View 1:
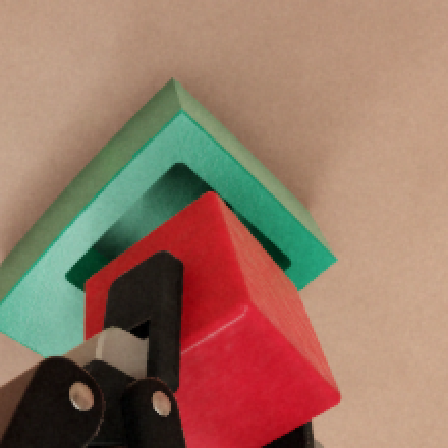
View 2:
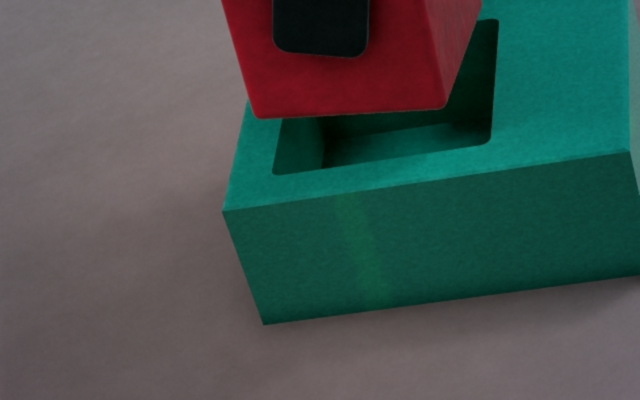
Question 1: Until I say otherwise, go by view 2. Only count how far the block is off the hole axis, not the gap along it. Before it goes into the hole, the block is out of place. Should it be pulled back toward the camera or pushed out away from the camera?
Pulled back
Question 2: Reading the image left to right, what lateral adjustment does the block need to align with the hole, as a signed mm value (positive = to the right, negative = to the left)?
+2 mm
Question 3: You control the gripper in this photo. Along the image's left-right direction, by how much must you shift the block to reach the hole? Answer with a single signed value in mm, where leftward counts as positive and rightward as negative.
-2 mm
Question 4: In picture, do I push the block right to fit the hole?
Yes
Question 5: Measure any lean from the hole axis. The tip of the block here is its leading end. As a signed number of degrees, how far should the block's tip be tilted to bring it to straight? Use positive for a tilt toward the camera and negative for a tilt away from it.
-3°
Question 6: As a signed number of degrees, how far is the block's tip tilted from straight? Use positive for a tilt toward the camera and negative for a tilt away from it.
+3°
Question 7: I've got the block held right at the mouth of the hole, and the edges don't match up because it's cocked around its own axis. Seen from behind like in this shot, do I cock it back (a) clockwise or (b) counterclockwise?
b
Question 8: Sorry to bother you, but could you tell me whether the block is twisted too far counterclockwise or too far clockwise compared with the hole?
Clockwise
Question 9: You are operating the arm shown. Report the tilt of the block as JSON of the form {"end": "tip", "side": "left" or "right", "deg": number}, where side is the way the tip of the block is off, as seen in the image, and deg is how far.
{"end": "tip", "side": "left", "deg": 3}
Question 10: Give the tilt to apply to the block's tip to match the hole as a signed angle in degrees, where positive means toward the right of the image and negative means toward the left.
+3°
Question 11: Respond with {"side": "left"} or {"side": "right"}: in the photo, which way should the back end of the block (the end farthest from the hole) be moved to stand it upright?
{"side": "left"}
